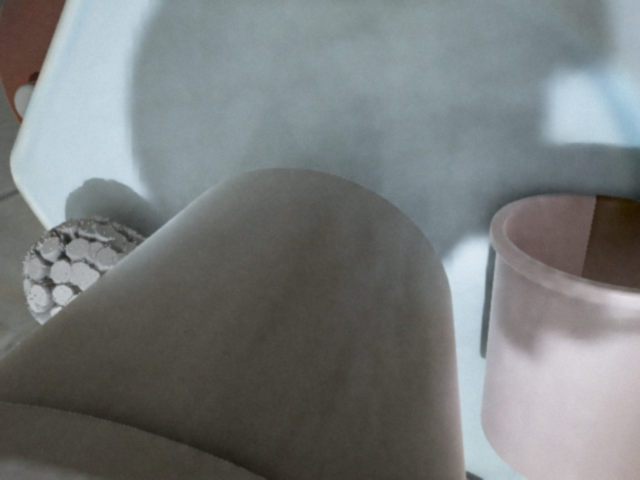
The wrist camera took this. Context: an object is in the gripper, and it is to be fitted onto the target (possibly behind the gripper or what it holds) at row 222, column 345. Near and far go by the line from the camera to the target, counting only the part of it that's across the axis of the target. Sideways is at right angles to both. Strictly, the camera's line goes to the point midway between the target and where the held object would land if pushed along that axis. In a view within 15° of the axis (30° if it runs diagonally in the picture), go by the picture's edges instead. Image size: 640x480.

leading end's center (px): [304, 299]
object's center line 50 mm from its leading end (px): [273, 372]
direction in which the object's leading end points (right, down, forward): [0.23, -0.51, 0.83]
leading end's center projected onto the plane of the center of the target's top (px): [342, 234]

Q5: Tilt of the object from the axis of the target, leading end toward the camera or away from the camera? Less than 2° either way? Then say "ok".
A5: toward

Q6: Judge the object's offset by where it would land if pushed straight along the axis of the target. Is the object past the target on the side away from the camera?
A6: Yes

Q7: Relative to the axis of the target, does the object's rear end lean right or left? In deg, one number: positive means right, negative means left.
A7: +4

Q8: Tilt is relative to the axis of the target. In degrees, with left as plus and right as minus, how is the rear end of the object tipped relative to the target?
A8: -4°
